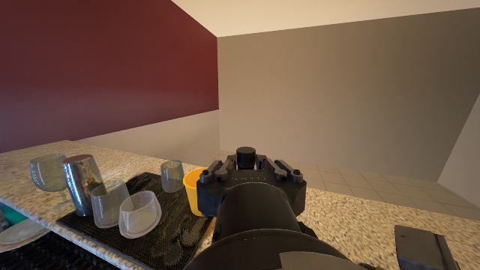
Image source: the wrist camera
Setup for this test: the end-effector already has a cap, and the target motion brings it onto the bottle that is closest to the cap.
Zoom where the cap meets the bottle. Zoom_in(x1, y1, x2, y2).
zoom_in(180, 110, 280, 210)
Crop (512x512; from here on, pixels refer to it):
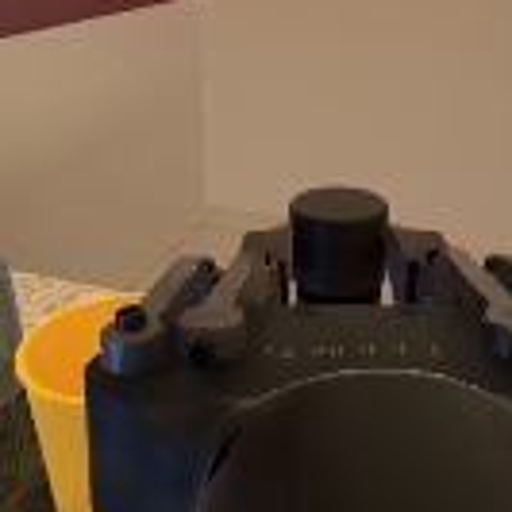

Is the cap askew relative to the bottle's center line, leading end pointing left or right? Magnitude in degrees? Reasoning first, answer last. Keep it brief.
Leading end at (337, 272)
20 mm back along its center line: (338, 214)
If it were straight, that would be at (339, 214)
The difference has a component of 1.2 px left
At about 3.23 px/mm, that's 1.2 / 3.23 = 0.4 mm
Its back end leans asin(0.4 / 20) = 1° that way, so its leading end points right
Answer: Right, 1°
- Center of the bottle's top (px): (338, 285)
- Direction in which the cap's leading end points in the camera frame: [0.00, 0.96, 0.26]
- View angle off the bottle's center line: 61°
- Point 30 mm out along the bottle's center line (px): (341, 198)
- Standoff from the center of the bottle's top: 4.8 mm
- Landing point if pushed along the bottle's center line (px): (337, 286)
